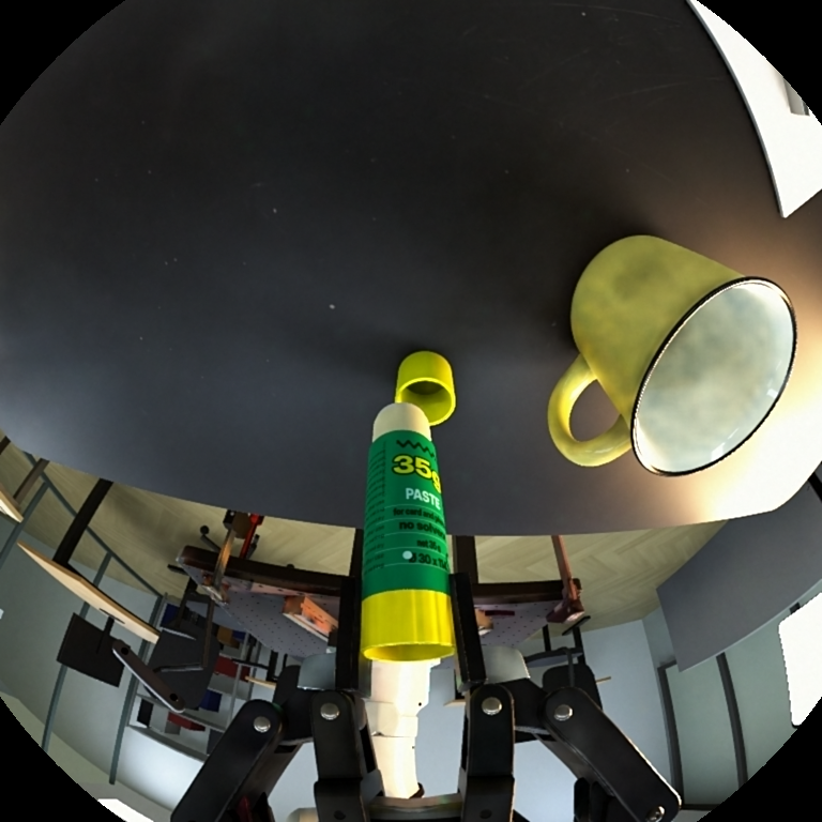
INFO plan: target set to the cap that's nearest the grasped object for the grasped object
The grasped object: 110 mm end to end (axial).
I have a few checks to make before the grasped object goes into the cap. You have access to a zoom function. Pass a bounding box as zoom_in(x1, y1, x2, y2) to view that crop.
zoom_in(270, 290, 550, 570)
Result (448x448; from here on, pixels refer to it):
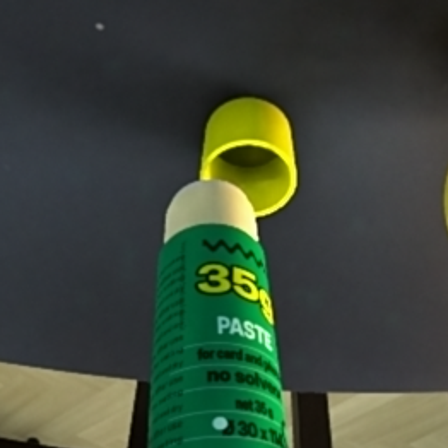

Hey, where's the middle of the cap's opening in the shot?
[248, 180]

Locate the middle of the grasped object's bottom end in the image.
[209, 210]

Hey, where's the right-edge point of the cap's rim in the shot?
[291, 182]

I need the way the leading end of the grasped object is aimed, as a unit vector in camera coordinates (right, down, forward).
[-0.04, -0.61, 0.79]

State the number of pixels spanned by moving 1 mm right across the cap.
3.1

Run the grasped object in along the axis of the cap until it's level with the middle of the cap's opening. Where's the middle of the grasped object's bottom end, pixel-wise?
[211, 192]

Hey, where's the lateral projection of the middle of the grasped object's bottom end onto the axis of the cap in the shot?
[248, 197]

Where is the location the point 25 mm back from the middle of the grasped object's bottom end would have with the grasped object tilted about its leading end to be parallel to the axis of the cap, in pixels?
[205, 267]

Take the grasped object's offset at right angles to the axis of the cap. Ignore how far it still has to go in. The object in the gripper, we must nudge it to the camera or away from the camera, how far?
To the camera, 6 mm.

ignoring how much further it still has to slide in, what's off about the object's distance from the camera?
it's too far

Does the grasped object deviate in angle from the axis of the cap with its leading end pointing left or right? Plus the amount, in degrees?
4 deg left

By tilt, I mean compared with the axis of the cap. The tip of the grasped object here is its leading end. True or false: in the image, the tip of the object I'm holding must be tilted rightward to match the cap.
True

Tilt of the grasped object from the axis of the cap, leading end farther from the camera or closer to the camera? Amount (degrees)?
1 deg farther

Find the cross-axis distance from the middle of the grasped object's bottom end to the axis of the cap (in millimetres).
13
